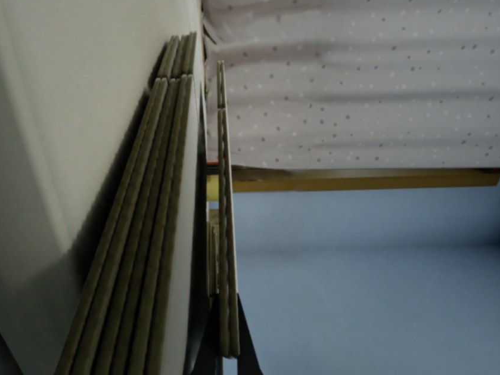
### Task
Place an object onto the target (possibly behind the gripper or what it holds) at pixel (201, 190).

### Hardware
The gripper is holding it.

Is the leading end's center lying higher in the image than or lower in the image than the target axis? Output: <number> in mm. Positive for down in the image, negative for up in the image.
9.2
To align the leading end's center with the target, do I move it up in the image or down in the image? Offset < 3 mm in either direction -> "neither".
up
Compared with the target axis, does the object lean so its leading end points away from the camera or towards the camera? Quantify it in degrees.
5° away
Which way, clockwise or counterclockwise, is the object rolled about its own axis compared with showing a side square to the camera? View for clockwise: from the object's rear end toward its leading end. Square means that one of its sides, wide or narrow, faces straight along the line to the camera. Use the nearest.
clockwise
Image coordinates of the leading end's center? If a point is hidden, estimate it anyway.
(225, 199)
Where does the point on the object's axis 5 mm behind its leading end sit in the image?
(230, 199)
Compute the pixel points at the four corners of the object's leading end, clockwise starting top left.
(216, 60), (226, 167), (234, 357), (217, 372)
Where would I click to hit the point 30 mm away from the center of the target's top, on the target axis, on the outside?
(237, 189)
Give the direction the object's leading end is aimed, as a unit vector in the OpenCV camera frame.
[-1.00, 0.06, 0.06]
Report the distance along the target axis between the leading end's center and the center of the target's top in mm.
20.3 mm
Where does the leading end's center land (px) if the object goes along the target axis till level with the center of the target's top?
(204, 200)
